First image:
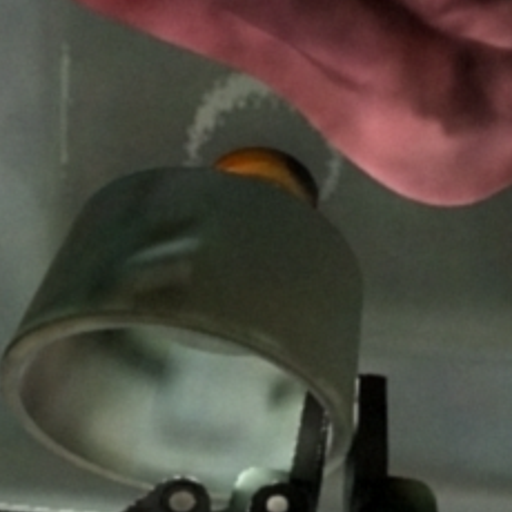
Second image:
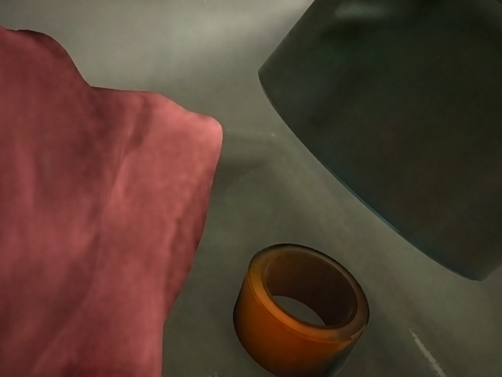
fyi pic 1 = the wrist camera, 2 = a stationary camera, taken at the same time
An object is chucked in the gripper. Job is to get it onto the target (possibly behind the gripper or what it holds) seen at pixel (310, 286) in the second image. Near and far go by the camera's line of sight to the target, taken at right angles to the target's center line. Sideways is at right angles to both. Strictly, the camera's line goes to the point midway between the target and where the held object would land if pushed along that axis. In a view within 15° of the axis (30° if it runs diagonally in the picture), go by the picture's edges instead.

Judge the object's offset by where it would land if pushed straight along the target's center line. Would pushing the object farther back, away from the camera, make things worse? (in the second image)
No
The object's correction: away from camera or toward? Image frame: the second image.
Away from the camera.
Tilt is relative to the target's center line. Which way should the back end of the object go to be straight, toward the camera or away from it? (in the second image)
Toward the camera, by 15°.
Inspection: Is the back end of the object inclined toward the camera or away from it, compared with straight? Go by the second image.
The back end is inclined 15° away from the camera.
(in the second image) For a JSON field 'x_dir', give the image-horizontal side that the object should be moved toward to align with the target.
left
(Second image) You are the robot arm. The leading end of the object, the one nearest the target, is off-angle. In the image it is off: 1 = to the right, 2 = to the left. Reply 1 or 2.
2
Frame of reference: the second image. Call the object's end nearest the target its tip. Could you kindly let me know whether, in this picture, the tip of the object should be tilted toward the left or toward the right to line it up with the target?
The tip should be tilted toward the right.
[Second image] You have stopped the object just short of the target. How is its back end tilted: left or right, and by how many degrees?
Right, 20°
